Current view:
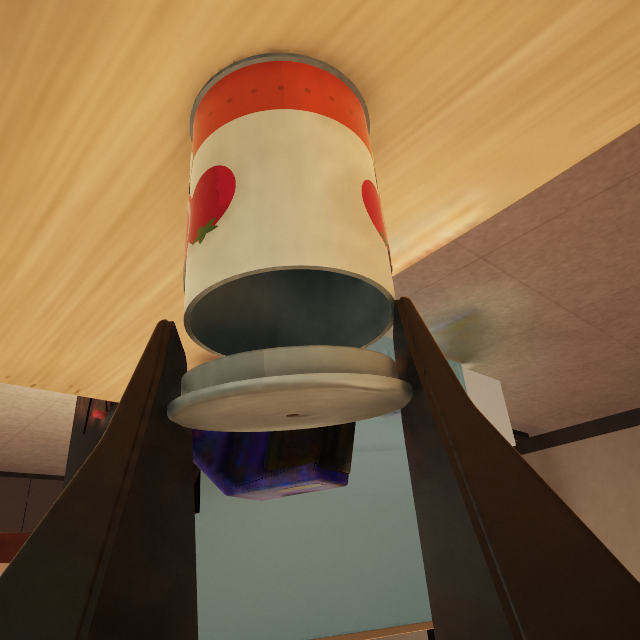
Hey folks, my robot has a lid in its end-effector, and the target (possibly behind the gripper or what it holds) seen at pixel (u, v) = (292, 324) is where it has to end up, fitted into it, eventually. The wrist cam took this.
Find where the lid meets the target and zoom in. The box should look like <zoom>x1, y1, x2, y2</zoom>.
<zoom>60, 160, 450, 550</zoom>
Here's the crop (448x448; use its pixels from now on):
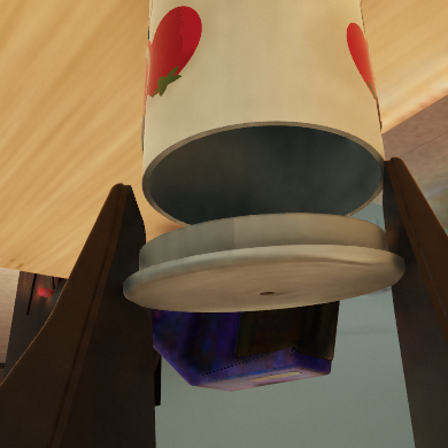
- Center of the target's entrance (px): x=266, y=188
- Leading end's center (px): x=264, y=248
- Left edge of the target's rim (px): x=149, y=195
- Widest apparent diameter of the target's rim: 232 px
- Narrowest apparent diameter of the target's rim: 108 px
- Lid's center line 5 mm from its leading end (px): x=266, y=277
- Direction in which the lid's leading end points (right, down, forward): [-0.09, -0.94, 0.33]
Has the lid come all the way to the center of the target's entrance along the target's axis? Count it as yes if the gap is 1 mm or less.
No
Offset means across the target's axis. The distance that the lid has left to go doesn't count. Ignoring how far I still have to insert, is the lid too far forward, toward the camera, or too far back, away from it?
It's too far forward.
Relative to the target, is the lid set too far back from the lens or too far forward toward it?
Too far forward toward the lens, 2 mm.
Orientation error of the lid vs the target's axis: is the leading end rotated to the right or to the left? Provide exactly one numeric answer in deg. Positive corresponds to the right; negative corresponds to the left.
-1
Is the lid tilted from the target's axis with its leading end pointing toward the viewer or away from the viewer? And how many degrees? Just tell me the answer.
8° toward
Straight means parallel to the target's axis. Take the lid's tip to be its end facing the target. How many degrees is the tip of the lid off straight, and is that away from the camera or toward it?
8°, toward the camera
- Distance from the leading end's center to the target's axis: 2 mm
